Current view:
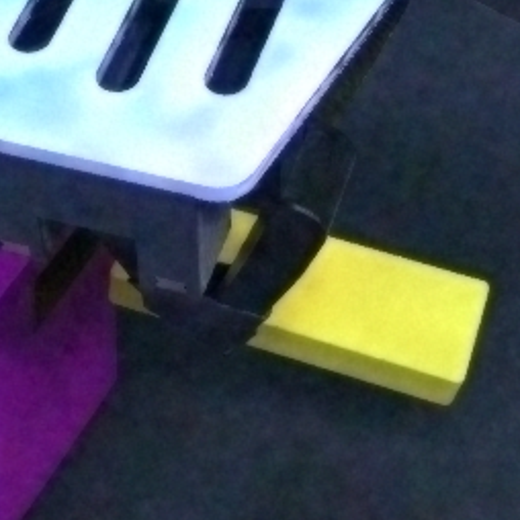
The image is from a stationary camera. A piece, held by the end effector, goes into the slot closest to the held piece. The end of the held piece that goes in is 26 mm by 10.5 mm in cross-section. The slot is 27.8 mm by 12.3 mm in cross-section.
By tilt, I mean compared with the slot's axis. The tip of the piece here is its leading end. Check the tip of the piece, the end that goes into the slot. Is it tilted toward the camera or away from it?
Toward the camera
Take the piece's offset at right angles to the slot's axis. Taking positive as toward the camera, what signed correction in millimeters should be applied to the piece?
+19.7 mm
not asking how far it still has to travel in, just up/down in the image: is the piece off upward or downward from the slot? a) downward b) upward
b
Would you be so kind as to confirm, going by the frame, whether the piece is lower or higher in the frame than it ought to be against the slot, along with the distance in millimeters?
Higher, 8.2 mm
